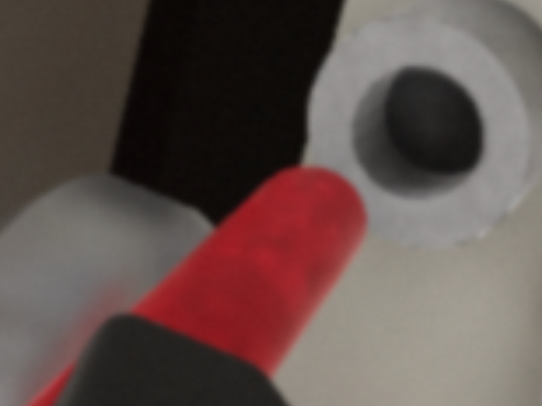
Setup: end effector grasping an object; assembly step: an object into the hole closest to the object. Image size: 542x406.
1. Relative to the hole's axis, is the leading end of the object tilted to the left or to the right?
Left

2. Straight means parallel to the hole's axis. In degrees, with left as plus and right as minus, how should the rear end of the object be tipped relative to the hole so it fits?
+5°

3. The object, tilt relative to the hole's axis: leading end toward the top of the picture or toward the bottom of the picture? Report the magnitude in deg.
Up, 4 degrees

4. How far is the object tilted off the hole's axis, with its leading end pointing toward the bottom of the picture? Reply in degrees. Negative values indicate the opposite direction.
-4

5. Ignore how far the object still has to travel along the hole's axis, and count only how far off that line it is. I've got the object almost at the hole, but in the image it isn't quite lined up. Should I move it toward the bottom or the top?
top

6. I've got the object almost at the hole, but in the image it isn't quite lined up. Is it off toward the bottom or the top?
bottom

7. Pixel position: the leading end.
(309, 220)

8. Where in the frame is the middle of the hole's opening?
(416, 134)

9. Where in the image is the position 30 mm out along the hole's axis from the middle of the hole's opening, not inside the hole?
(323, 201)

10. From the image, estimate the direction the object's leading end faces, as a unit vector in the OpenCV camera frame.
[0.25, -0.24, 0.94]

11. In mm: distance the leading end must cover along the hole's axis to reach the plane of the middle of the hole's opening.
31.8 mm

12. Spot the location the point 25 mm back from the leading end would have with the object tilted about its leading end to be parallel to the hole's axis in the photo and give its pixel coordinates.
(201, 300)

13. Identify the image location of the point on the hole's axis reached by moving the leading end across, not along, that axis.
(317, 206)

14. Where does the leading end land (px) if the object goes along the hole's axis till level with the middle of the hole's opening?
(409, 146)
